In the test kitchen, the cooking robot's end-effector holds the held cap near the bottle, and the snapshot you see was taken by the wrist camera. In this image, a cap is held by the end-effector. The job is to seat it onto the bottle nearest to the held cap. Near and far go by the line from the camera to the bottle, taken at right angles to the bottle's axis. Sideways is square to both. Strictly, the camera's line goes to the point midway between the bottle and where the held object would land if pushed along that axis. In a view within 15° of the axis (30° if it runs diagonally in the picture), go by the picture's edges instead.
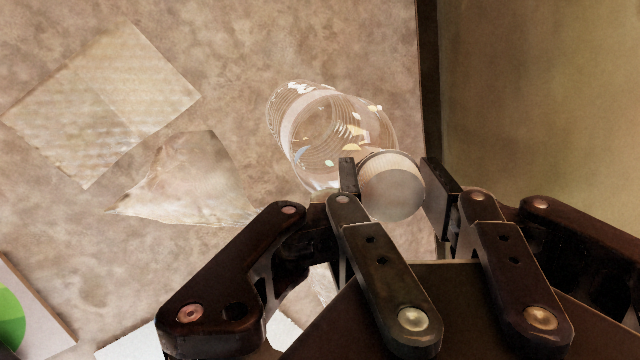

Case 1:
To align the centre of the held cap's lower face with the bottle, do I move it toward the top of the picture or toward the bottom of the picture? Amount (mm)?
2.1 mm down
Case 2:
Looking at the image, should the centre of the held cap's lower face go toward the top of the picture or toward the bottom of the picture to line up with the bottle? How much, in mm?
2.1 mm down
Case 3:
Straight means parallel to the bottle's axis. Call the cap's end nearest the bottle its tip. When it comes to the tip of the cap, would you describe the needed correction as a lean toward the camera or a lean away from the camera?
Toward
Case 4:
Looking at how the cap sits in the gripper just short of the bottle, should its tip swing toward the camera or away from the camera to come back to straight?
Its tip should swing 5° toward the camera.
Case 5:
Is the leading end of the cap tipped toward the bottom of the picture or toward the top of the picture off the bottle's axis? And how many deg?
16° up
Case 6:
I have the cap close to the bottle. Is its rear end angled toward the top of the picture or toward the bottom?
Bottom
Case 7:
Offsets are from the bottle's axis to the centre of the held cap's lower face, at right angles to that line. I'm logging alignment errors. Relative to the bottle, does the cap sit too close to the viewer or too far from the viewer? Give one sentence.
It sits too far from the viewer.
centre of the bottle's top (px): x=375, y=176
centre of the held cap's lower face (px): x=386, y=179
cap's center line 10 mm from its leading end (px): x=390, y=190
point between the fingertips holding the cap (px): x=385, y=176
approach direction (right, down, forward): [-0.25, -0.33, 0.91]
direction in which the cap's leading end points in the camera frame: [0.00, -0.48, 0.88]
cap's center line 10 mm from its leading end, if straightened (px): x=396, y=186
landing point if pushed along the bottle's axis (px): x=380, y=174
